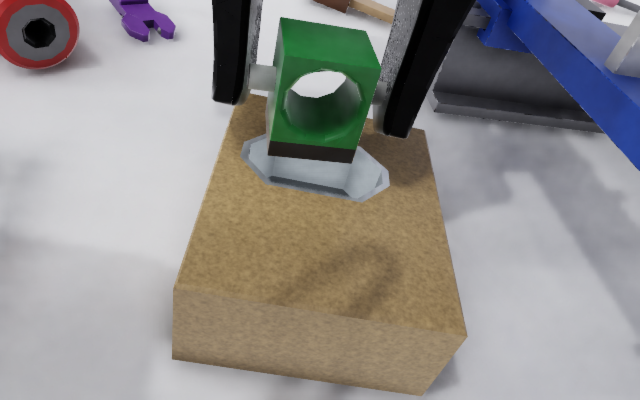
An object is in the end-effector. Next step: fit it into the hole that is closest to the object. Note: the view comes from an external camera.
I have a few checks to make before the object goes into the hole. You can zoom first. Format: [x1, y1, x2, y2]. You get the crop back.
[140, 0, 440, 300]
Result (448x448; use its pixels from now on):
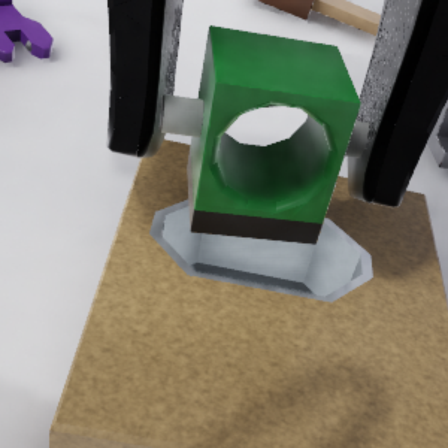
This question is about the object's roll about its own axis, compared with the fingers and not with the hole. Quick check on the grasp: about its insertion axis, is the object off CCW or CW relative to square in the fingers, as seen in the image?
CCW
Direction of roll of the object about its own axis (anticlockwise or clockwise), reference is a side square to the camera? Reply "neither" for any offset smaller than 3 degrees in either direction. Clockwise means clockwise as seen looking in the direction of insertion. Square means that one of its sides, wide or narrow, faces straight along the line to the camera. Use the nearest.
Anticlockwise
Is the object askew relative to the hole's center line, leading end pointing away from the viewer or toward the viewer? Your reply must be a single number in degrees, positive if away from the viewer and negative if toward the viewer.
-1
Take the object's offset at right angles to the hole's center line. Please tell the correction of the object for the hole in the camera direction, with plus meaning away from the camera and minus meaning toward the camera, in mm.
-2 mm
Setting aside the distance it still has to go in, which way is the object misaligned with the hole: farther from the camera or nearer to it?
Farther
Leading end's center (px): (249, 205)
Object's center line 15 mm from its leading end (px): (266, 132)
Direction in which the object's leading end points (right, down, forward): [-0.21, 0.73, 0.65]
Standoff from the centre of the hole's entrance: 6 mm
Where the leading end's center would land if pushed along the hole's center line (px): (242, 232)
